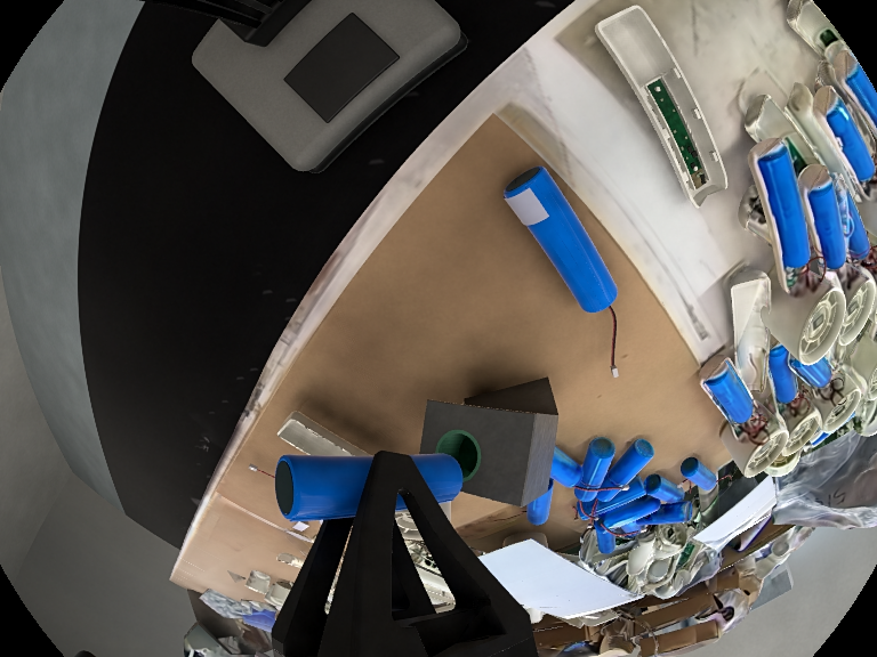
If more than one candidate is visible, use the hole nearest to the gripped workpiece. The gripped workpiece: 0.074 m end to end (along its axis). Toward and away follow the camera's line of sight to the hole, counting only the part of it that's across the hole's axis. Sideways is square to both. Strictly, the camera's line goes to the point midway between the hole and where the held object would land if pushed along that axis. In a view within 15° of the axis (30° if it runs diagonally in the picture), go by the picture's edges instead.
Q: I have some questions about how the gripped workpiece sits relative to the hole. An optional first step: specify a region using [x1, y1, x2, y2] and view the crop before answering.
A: [260, 310, 550, 600]
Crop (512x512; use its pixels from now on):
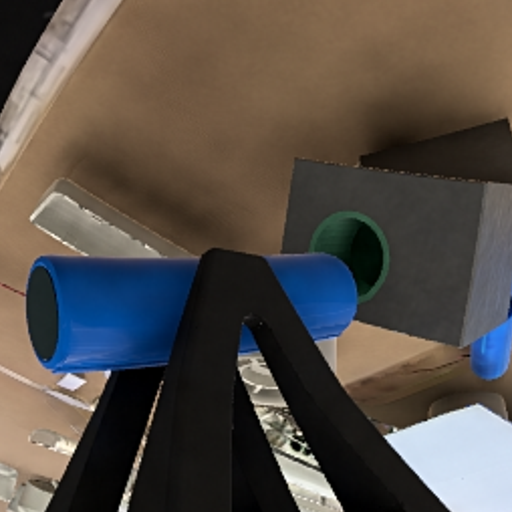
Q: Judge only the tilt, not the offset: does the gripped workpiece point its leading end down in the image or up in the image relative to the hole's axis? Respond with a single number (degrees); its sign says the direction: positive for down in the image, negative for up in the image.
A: 2
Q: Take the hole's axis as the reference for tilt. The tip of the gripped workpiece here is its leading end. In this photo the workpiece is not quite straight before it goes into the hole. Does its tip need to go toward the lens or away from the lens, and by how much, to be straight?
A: Away from the lens, 11°
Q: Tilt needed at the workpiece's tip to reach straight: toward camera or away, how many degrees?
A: Away, 11°
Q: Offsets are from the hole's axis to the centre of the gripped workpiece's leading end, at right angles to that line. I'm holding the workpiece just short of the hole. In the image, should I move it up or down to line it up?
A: up
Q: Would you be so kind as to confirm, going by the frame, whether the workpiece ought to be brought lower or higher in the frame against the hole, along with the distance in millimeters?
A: Higher, 9.5 mm
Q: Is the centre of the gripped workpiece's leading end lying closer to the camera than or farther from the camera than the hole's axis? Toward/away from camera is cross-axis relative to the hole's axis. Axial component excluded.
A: Closer
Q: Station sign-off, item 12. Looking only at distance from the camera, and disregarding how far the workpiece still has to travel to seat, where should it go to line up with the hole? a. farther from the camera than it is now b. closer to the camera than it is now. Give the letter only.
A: a
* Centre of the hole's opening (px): (347, 258)
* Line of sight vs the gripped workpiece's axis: 45°
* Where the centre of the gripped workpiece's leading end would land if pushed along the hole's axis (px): (367, 287)
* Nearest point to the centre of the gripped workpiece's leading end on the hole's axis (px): (306, 262)
